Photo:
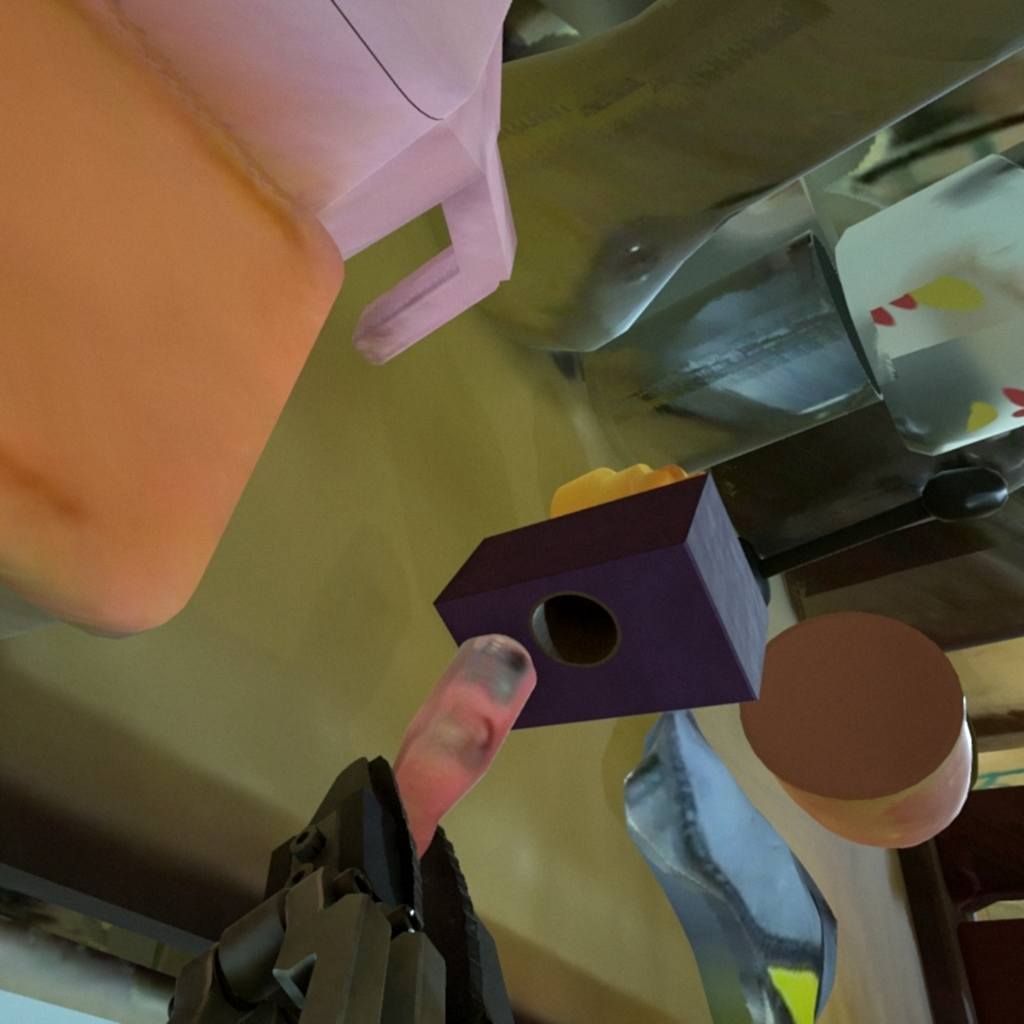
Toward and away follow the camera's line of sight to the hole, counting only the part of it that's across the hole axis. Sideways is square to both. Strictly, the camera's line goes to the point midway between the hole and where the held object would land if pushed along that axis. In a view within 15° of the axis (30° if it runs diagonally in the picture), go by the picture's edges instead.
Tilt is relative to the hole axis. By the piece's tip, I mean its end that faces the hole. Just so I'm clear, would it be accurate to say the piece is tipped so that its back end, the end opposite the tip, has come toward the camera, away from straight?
No
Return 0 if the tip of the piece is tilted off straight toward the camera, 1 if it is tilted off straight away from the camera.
0
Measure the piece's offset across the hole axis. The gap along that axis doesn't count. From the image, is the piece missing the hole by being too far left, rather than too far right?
Yes
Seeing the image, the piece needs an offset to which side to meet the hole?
The right
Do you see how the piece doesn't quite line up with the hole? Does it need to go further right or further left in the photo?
It needs to go further right.
